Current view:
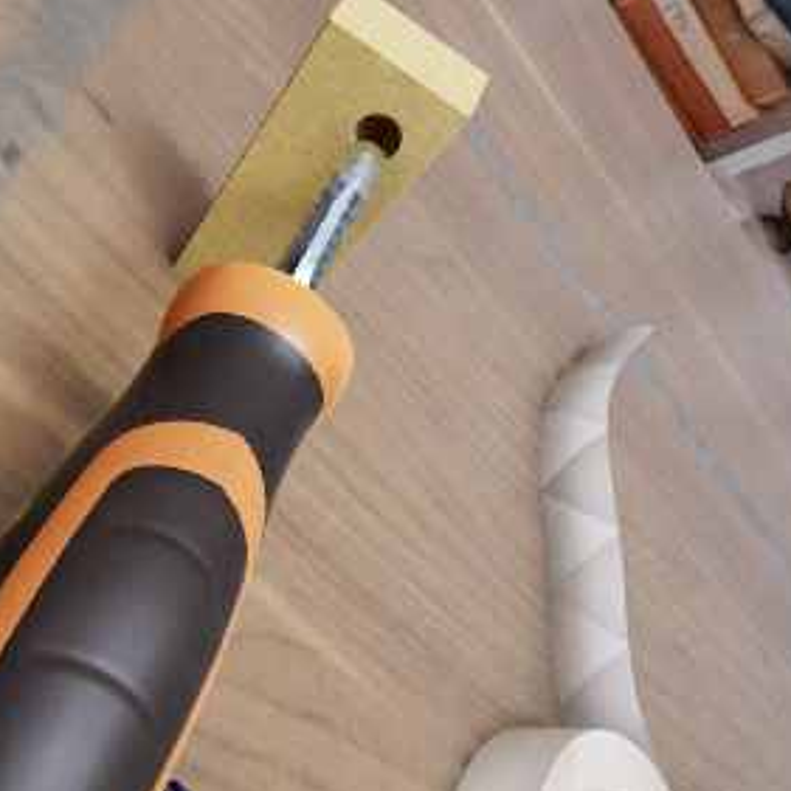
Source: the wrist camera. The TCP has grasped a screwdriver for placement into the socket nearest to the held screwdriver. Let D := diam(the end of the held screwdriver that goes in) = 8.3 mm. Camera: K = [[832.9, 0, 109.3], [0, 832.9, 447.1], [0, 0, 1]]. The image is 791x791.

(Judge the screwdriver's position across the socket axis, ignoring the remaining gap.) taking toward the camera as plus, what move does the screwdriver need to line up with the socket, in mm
+2 mm
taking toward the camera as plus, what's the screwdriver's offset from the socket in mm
-2 mm
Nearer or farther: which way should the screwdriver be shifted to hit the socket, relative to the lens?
Nearer
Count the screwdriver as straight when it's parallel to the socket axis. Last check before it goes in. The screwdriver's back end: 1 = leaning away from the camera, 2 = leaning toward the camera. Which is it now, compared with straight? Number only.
1
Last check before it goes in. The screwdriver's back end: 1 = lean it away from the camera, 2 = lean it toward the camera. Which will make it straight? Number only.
2
